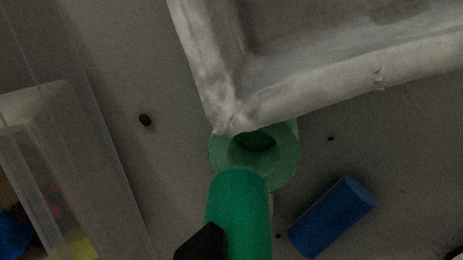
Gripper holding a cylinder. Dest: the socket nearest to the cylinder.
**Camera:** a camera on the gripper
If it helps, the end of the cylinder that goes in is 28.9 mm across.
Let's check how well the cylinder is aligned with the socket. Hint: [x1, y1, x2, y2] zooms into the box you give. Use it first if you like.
[130, 80, 310, 260]
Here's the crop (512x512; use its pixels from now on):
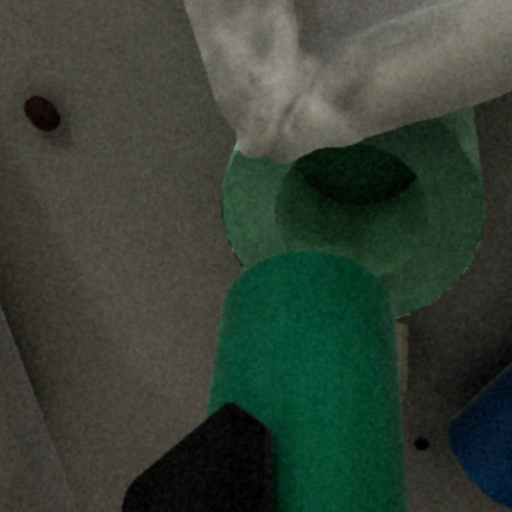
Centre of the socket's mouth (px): (351, 213)
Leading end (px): (308, 318)
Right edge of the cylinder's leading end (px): (394, 326)
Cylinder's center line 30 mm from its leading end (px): (303, 457)
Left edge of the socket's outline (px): (275, 202)
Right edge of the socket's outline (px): (428, 224)
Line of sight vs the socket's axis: 28°
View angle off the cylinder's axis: 40°
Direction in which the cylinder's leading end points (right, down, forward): [0.04, -0.51, 0.86]
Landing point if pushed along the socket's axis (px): (324, 221)
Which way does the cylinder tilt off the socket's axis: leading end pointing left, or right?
Left
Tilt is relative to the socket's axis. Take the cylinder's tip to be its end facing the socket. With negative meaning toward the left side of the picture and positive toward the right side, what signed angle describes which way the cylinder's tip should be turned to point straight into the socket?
+5°
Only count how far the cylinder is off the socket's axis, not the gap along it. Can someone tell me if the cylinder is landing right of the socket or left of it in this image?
It's landing left of it.
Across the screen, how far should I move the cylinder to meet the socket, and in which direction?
5 mm to the right
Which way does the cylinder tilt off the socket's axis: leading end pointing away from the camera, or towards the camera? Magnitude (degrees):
Towards, 7°
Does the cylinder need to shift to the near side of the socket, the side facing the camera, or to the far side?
near
